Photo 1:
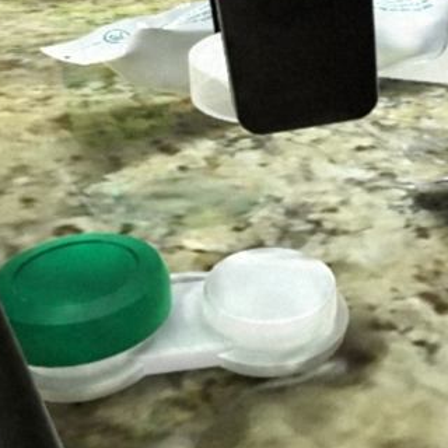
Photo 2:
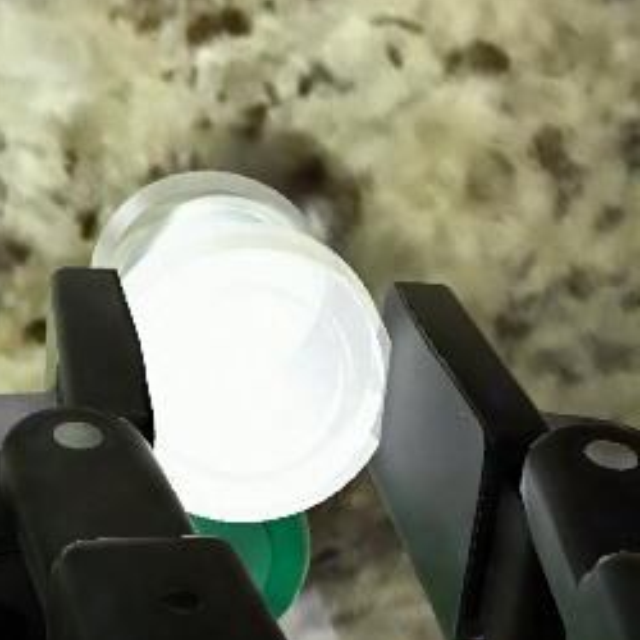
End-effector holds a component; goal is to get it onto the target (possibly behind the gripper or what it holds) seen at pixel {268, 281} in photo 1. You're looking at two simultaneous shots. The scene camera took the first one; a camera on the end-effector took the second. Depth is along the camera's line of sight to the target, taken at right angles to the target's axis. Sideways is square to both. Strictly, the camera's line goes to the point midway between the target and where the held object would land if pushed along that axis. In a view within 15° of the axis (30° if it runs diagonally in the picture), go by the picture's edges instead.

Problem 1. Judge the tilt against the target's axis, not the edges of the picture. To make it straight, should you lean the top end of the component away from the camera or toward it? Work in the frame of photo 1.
away
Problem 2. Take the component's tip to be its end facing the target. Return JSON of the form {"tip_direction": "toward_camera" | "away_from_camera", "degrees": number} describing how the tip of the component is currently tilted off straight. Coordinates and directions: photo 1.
{"tip_direction": "away_from_camera", "degrees": 2}
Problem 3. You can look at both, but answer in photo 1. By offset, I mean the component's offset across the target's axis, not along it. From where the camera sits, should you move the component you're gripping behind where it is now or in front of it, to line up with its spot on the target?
In front
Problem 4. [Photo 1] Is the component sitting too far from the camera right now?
Yes
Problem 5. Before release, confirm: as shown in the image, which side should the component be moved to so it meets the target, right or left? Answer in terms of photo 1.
Left
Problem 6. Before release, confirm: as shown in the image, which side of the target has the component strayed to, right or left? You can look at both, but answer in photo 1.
Right
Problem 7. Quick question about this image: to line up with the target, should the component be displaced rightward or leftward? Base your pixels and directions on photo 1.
It should be displaced leftward.
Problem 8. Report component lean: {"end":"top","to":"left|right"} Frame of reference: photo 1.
{"end":"top","to":"left"}
